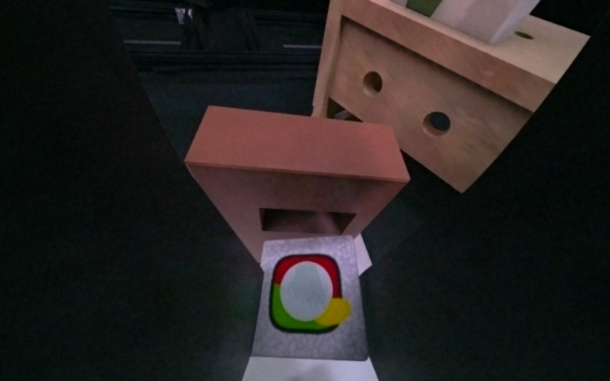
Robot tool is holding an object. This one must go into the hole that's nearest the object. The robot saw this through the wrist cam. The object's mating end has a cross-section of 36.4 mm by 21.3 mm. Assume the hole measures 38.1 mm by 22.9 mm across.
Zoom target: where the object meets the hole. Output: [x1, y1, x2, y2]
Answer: [240, 150, 460, 370]
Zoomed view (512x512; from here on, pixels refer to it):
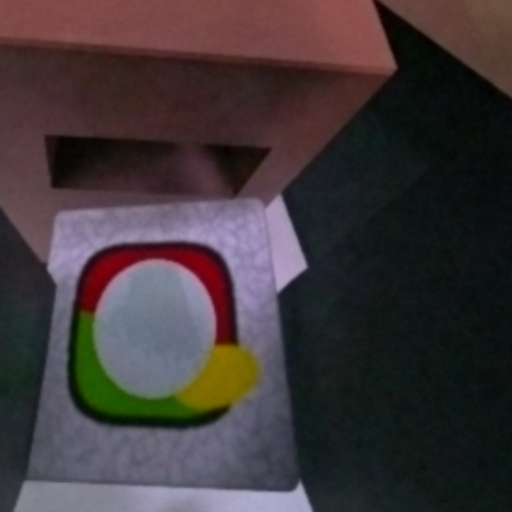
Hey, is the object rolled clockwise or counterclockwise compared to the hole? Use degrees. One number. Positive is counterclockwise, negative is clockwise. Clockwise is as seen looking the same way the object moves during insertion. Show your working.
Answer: Across its leading end, its midline runs from (74, 229) to (264, 217)
Matched to the hole, that would run from (68, 218) to (259, 228)
So it's rolled about 19° counterclockwise
So: 19
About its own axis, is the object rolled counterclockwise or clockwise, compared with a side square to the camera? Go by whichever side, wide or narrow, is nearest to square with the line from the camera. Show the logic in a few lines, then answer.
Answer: Across its leading end, its midline runs from (74, 229) to (264, 217)
Square to the camera, that would run from (70, 223) to (262, 223)
So it's rolled about 10° counterclockwise
So: counterclockwise
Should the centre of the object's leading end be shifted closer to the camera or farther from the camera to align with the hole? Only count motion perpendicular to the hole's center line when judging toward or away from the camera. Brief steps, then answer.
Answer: Leading end at (166, 223), hole at (152, 170)
Gap along the axis ≈ 7.9 mm
Pushed straight in, it lands at (165, 184)
Its miss has a component of 14.5 px farther from the camera
Scale that way ≈ 2.13 px/mm
Offset = 14.5 / 2.13 = 6.8 mm
So: closer
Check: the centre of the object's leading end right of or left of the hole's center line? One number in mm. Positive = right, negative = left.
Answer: 2.4
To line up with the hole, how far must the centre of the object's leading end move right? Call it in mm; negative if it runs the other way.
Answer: -2.4
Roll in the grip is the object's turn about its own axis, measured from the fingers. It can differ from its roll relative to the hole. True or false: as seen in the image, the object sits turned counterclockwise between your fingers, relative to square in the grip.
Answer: True
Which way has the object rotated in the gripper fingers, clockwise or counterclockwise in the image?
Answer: Counterclockwise
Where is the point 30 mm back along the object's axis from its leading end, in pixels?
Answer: (167, 418)
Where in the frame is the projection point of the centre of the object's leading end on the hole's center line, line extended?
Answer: (152, 211)
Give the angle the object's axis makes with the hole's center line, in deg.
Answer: 1 degree
